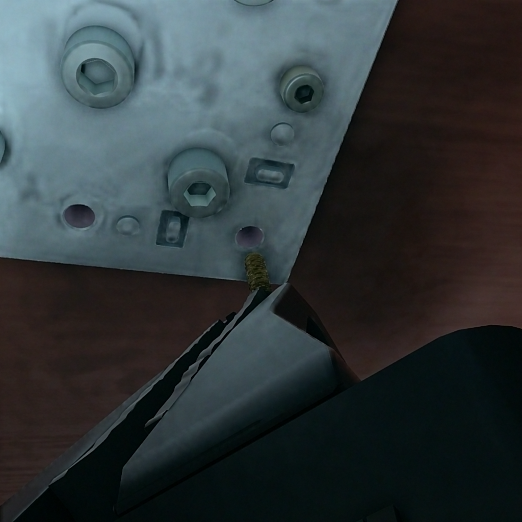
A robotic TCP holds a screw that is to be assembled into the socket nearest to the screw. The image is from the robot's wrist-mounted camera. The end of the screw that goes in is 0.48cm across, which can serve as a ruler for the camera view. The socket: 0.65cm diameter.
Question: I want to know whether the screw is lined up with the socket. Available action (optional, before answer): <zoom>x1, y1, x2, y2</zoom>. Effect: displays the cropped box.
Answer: <zoom>200, 200, 300, 300</zoom>
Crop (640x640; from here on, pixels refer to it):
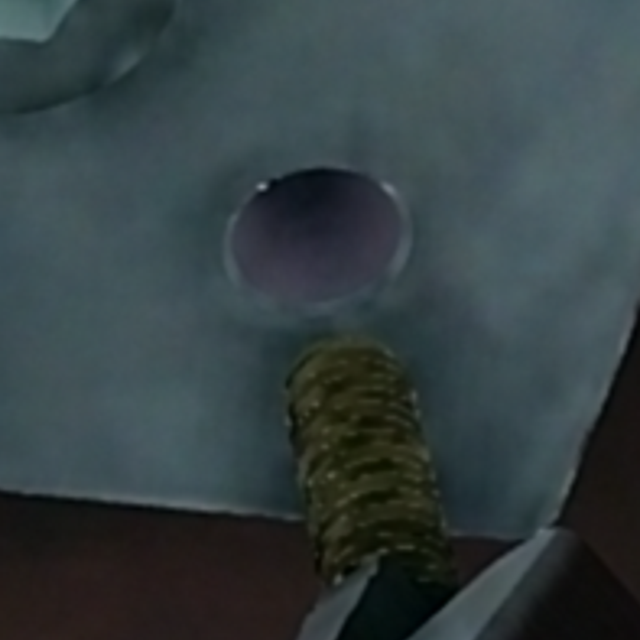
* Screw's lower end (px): (344, 370)
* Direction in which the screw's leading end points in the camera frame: [-0.15, -0.63, 0.76]
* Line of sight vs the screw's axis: 40 deg
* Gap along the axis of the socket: 0.30 cm
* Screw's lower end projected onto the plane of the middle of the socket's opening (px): (332, 320)
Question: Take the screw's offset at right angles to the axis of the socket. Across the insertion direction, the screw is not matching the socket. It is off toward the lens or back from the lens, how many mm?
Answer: Back from the lens, 4.0 mm.
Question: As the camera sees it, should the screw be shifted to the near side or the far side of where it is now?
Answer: the near side
